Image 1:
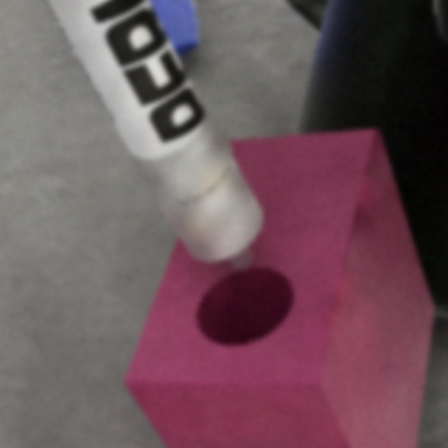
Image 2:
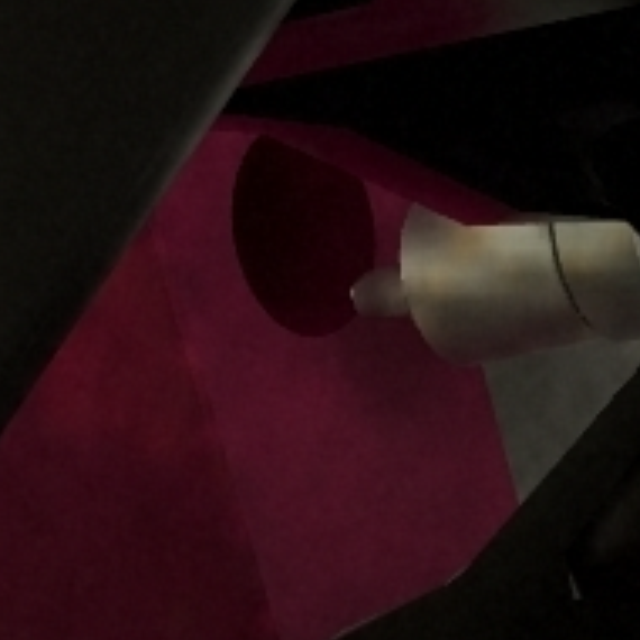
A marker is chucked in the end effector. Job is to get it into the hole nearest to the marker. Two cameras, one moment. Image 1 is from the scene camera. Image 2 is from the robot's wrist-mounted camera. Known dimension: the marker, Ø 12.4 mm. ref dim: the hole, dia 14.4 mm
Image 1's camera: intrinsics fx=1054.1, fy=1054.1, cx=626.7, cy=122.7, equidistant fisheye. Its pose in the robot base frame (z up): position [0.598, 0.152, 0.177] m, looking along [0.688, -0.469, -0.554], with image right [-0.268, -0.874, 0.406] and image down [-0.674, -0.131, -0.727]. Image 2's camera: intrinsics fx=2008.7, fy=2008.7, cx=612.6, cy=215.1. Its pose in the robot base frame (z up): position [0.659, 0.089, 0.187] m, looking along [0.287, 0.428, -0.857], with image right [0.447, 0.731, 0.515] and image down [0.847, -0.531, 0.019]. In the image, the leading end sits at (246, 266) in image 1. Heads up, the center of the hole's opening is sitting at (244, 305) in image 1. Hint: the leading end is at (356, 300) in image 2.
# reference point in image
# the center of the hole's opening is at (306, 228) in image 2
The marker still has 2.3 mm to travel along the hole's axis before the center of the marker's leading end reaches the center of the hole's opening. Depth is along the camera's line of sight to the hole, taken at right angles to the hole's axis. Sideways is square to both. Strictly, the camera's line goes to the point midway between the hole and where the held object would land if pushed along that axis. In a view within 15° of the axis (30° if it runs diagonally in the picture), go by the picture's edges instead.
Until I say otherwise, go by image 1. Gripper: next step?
Swing the marker's rear end 5 degrees to the right, pivoting on its leading end. Shift the marker 2.6 mm to the left and 4.6 mm nearer to the camera. Then slide it straight in.
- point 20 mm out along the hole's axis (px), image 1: (194, 197)
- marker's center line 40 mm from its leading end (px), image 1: (117, 39)
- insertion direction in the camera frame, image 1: [0.08, 0.78, 0.62]
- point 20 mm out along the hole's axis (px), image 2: (558, 186)
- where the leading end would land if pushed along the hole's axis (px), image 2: (330, 304)
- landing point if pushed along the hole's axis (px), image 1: (251, 277)
